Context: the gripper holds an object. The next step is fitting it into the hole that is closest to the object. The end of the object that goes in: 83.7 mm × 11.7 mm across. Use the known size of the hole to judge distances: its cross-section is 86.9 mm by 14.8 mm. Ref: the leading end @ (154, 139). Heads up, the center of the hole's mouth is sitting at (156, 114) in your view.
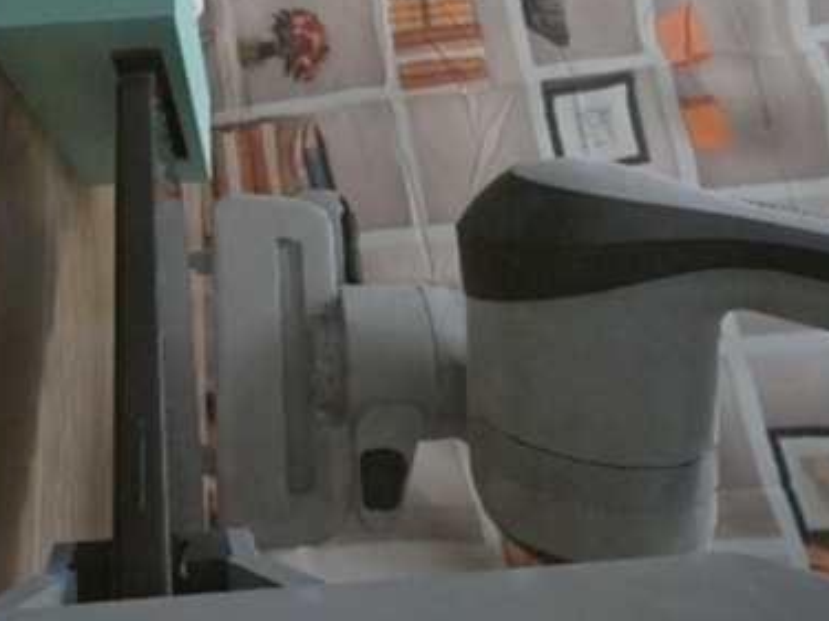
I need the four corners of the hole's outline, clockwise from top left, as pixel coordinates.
(112, 57), (160, 54), (188, 157), (153, 158)

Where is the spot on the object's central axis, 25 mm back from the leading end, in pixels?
(156, 200)

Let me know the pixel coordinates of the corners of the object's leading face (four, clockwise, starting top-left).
(118, 73), (154, 68), (183, 192), (154, 195)

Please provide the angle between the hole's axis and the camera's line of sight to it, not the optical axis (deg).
66°

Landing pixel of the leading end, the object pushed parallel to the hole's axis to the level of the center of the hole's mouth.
(155, 111)

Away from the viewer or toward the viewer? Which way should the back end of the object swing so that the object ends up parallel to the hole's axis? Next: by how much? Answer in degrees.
away, 15°

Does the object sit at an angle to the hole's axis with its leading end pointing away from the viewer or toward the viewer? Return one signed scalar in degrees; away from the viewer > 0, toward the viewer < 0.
15

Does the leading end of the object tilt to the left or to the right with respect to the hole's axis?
left

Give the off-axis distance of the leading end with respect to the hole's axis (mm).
3 mm
